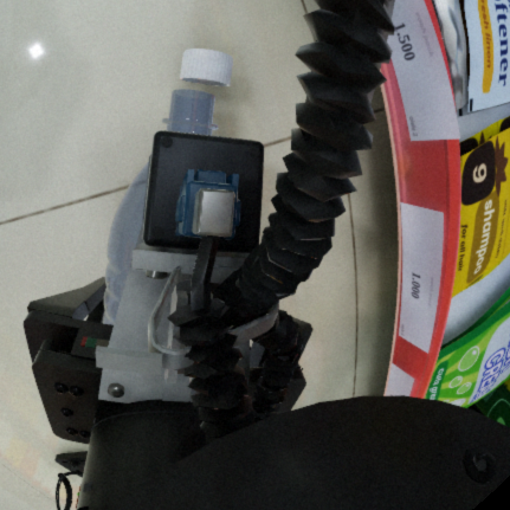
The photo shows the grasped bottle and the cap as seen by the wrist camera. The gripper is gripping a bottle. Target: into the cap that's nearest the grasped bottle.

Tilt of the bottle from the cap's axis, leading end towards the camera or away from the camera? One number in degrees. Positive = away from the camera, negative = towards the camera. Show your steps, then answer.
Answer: If it were straight, the bottle would be seen about 87° from end-on
It's seen about 78° from end-on
Its back end leans 87 - 78 = 9° towards the camera, so its leading end points away from the camera
So: 9
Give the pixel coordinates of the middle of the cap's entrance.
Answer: (204, 82)
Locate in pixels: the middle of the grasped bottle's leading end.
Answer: (193, 94)
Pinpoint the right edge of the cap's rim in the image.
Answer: (227, 85)
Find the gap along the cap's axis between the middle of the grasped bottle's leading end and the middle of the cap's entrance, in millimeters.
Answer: 8.7 mm
